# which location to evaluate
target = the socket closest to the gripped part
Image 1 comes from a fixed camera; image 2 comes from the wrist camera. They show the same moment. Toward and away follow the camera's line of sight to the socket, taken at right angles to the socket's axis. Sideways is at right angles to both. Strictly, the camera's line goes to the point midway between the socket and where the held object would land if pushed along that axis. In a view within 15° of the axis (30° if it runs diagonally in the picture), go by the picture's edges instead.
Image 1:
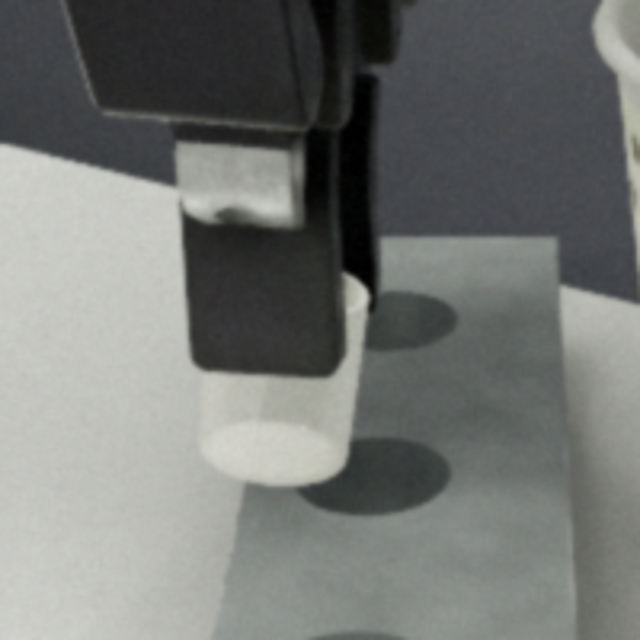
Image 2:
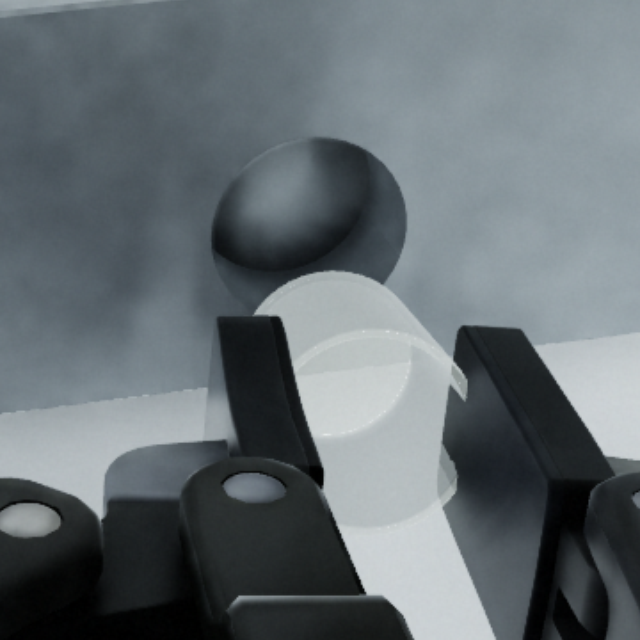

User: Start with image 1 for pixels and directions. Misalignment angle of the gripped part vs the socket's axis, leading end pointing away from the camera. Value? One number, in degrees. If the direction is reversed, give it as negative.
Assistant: -4
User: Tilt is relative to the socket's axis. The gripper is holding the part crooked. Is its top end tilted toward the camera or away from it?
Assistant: away
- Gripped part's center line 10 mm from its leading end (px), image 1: (278, 398)
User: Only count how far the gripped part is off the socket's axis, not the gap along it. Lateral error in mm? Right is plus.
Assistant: -15.1 mm
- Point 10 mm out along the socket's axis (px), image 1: (368, 421)
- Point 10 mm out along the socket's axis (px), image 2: (329, 263)
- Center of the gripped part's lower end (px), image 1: (273, 456)
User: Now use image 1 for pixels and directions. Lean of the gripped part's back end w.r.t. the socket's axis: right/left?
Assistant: Right
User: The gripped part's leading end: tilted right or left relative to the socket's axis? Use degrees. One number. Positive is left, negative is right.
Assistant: 10
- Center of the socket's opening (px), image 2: (309, 232)
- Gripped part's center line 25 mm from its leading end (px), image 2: (364, 423)
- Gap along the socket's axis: 4.4 mm
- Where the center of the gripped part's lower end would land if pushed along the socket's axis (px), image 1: (275, 480)
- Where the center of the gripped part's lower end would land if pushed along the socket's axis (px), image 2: (320, 341)
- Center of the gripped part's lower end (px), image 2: (328, 356)
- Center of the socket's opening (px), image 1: (372, 475)
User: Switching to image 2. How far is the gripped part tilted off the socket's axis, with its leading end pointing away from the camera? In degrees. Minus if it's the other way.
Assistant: 10
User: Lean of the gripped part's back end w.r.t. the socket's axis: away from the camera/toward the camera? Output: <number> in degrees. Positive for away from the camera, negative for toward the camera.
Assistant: -10
